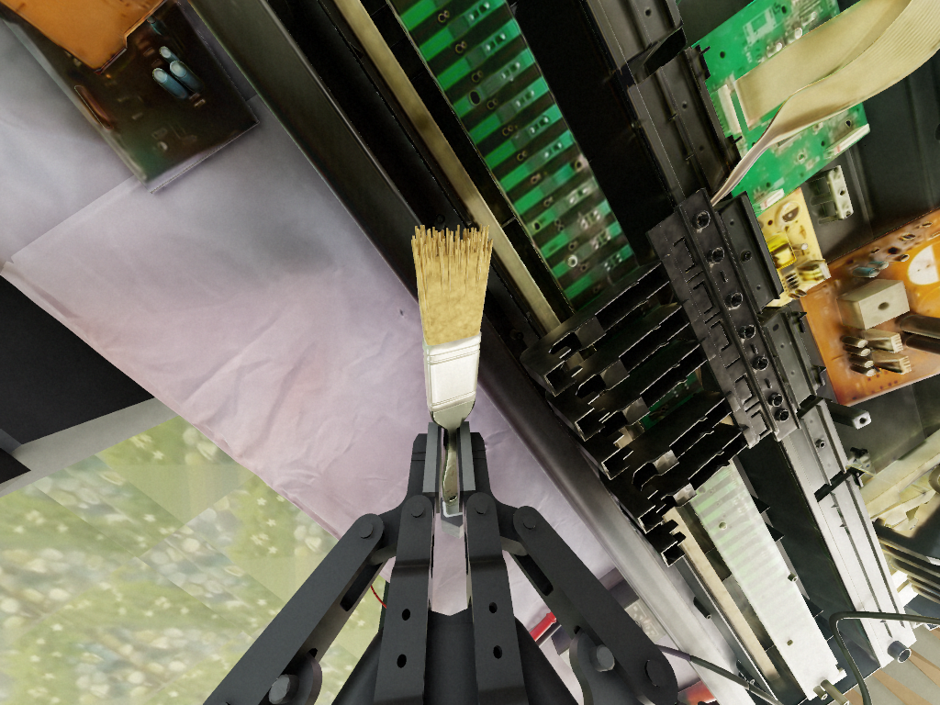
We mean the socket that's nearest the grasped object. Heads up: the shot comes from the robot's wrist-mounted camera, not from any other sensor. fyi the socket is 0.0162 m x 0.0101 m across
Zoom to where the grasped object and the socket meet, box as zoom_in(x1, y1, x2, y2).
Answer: zoom_in(400, 440, 500, 540)
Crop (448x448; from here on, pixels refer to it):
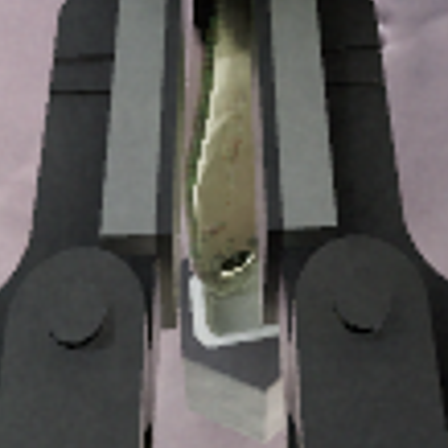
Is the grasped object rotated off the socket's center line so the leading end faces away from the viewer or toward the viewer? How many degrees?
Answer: 1° toward
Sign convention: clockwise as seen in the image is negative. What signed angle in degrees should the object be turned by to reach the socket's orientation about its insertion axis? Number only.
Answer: -15
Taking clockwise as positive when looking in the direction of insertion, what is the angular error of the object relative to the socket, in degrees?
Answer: -15°
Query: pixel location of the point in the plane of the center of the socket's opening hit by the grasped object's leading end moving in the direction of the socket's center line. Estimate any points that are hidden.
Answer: (227, 292)
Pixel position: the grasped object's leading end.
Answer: (226, 273)
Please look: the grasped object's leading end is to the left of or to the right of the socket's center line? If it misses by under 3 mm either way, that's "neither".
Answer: left
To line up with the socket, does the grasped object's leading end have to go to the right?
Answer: yes
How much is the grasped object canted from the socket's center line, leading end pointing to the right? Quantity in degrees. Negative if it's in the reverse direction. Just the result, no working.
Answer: -1
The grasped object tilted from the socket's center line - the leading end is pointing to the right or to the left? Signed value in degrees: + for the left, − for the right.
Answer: +1
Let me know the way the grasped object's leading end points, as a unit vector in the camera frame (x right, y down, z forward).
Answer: [-0.04, 0.78, 0.62]
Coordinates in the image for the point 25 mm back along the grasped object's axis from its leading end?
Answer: (227, 197)
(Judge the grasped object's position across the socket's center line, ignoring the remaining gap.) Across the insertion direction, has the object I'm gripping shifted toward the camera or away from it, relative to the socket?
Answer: It has shifted away from the camera.
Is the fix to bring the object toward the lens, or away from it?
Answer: Toward the lens, 0.9 mm.
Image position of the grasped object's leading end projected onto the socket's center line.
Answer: (253, 278)
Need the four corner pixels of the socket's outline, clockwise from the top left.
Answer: (200, 272), (297, 256), (307, 321), (207, 339)
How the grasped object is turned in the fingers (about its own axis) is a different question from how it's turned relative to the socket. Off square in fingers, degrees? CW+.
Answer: -22°
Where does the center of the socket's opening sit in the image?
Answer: (253, 296)
